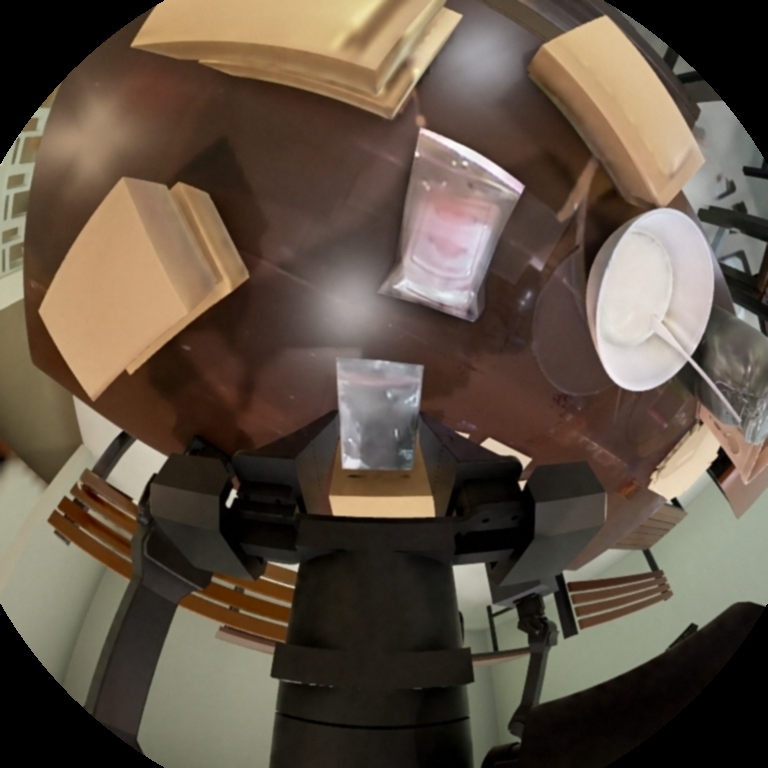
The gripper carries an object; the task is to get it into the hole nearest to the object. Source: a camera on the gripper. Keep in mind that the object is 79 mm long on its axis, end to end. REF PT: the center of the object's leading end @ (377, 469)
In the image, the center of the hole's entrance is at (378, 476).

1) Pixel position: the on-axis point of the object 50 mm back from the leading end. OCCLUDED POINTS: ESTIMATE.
(377, 404)
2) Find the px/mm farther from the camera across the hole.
1.0
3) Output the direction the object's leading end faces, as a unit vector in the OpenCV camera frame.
[-0.01, 0.92, 0.40]
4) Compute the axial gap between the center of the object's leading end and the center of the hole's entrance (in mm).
26.0 mm
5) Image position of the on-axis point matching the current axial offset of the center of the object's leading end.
(377, 453)
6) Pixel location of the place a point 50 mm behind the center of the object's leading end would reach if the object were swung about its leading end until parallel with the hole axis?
(375, 410)
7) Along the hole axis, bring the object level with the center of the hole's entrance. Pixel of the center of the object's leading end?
(378, 493)
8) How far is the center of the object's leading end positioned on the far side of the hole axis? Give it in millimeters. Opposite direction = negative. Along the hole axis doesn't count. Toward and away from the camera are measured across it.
-16.3
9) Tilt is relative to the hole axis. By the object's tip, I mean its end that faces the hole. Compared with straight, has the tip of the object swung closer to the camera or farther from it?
closer
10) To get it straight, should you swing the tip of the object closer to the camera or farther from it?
farther
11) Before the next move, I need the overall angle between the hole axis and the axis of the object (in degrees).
8°
